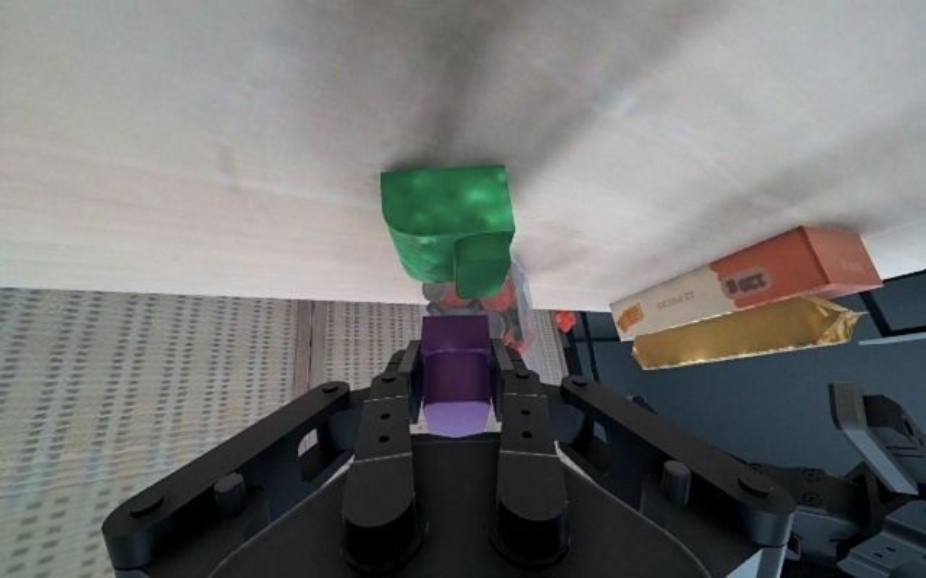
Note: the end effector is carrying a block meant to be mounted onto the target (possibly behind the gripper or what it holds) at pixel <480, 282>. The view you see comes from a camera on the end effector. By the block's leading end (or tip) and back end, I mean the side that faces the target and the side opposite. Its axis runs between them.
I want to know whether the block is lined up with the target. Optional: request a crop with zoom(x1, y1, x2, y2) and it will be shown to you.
zoom(330, 180, 580, 430)
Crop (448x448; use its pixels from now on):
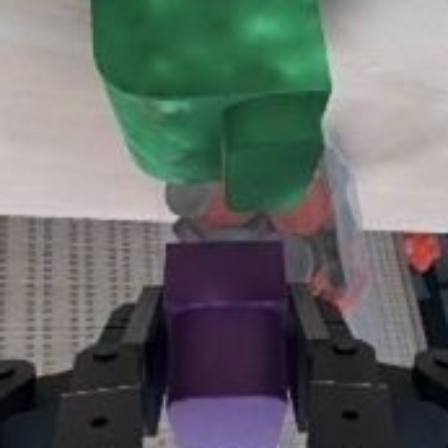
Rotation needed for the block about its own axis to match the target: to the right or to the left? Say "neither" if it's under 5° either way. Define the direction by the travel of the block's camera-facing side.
neither
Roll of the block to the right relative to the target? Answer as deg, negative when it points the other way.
0
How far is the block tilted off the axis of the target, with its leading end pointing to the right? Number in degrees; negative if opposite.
3
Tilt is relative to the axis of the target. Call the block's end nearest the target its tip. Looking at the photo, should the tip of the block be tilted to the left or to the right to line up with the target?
To the left.
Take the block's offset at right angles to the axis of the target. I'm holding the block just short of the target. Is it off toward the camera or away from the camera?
It's off away from the camera.
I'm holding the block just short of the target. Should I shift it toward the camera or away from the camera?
I should shift it toward the camera.
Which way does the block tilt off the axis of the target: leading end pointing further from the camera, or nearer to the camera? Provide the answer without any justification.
Further
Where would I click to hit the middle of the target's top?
[269, 182]
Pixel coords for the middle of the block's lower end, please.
[225, 298]
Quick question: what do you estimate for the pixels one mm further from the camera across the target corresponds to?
1.1
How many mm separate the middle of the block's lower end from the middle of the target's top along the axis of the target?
32 mm
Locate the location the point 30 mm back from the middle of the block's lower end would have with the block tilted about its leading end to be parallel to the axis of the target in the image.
[235, 404]
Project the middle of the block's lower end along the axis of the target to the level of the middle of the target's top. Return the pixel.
[215, 198]
